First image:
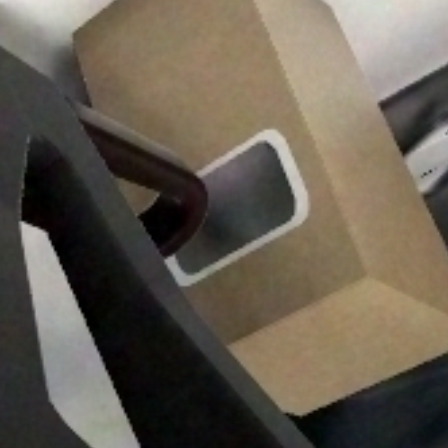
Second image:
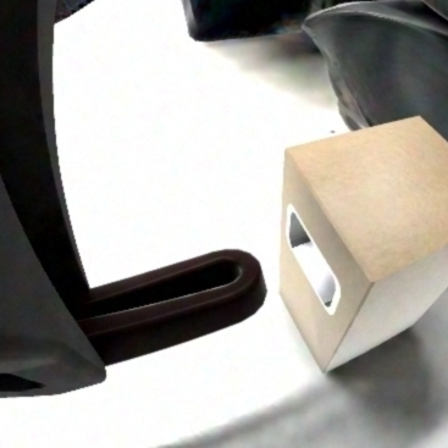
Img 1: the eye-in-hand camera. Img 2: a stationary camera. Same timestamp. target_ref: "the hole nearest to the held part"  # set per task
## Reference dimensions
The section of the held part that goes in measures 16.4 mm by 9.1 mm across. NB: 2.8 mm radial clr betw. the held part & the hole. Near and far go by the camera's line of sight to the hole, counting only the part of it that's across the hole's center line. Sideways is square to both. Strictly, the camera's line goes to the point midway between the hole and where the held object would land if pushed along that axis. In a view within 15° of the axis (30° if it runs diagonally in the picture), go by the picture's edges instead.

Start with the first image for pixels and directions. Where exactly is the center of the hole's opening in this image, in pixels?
(225, 208)

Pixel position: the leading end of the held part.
(182, 223)

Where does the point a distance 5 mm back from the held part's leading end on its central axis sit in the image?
(161, 214)

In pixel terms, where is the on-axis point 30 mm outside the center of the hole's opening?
(104, 149)

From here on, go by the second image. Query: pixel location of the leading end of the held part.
(262, 271)

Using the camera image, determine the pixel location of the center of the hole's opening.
(309, 260)

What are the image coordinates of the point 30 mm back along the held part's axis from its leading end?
(127, 317)

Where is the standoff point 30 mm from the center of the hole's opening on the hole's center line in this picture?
(186, 304)

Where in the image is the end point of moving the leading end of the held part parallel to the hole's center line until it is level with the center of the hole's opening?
(315, 252)

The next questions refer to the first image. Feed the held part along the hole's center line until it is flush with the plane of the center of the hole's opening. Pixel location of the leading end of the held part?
(229, 244)

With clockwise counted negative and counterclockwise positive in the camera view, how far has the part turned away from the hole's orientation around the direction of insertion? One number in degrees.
+23°

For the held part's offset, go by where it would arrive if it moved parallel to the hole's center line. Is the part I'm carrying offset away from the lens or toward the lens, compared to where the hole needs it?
It's offset toward the lens.

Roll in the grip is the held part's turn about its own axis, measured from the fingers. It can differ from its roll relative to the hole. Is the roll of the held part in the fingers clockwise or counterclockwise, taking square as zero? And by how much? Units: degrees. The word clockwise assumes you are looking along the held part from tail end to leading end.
counterclockwise, 24°

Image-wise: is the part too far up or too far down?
Too far down
